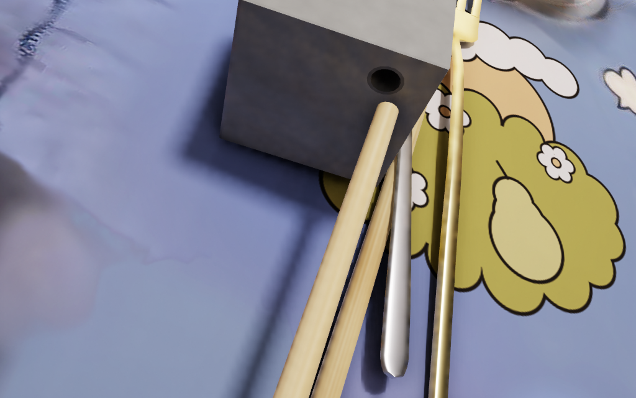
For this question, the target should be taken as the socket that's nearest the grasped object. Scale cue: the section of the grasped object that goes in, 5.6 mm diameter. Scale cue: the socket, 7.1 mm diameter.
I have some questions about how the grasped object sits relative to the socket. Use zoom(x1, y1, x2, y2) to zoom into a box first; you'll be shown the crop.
zoom(300, 40, 470, 210)
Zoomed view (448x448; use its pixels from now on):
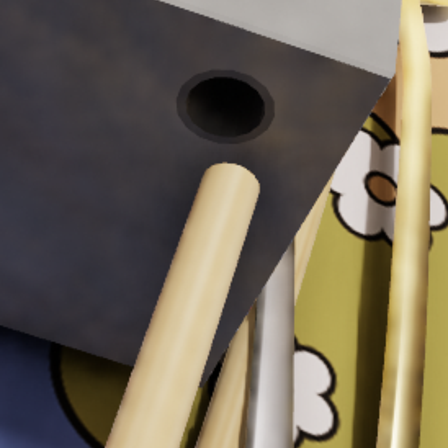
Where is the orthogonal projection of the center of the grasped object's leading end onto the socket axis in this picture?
(219, 136)
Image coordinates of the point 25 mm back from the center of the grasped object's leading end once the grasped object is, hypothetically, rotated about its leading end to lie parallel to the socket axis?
(194, 395)
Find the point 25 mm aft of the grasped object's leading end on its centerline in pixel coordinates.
(161, 389)
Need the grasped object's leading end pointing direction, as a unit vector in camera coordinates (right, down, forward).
[0.31, -0.79, 0.53]
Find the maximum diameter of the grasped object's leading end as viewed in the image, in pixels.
58 px
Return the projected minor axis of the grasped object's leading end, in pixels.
40 px
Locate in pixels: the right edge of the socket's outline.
(264, 114)
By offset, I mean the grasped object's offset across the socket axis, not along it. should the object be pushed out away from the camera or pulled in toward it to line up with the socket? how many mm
pulled in toward the camera, 5.0 mm
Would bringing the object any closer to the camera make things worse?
No
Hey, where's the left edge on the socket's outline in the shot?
(185, 101)
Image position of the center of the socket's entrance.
(225, 107)
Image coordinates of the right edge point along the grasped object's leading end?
(261, 185)
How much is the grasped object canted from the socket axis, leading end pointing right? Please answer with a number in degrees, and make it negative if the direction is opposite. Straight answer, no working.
6.3
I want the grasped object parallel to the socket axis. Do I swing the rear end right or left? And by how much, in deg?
Right, 6.3 degrees
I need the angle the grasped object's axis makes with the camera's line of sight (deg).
46.4 degrees
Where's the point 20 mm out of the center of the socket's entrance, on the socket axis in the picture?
(193, 273)
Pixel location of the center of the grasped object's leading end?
(232, 178)
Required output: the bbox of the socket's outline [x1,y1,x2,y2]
[186, 77, 264, 136]
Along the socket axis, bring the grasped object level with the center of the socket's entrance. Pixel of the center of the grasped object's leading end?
(237, 150)
